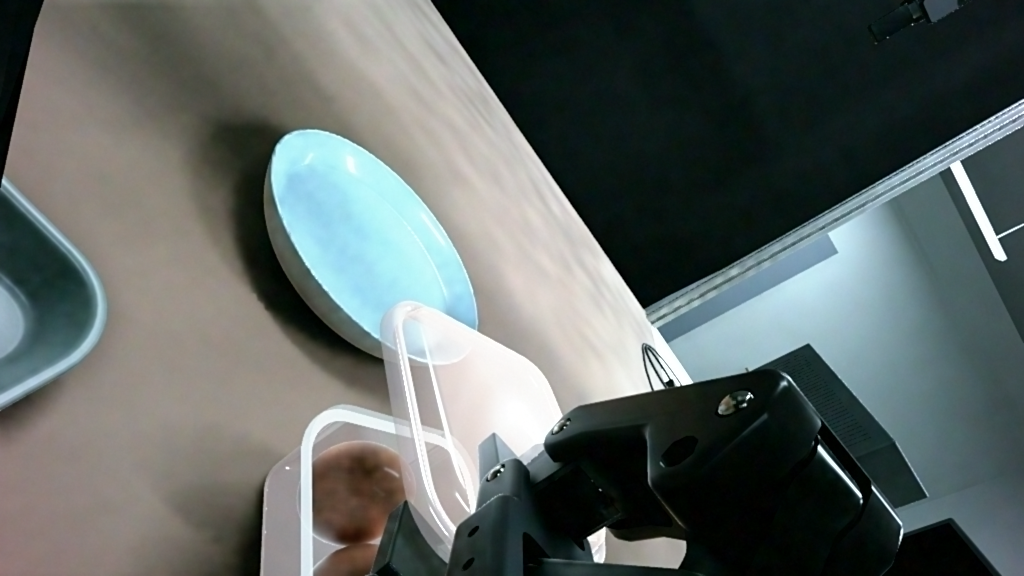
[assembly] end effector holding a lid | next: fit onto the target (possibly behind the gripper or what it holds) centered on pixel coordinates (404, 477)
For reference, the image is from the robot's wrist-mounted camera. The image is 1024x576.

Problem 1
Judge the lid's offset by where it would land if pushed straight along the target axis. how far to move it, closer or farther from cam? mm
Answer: closer, 7 mm
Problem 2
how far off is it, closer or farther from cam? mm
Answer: farther, 7 mm
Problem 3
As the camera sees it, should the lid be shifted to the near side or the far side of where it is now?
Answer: the near side
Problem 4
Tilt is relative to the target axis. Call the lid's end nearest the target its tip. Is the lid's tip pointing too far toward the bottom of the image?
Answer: Yes
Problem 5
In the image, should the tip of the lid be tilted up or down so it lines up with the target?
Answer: up
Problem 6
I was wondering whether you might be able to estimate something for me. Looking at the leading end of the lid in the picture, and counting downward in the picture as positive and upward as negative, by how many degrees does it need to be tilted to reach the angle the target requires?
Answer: -6°
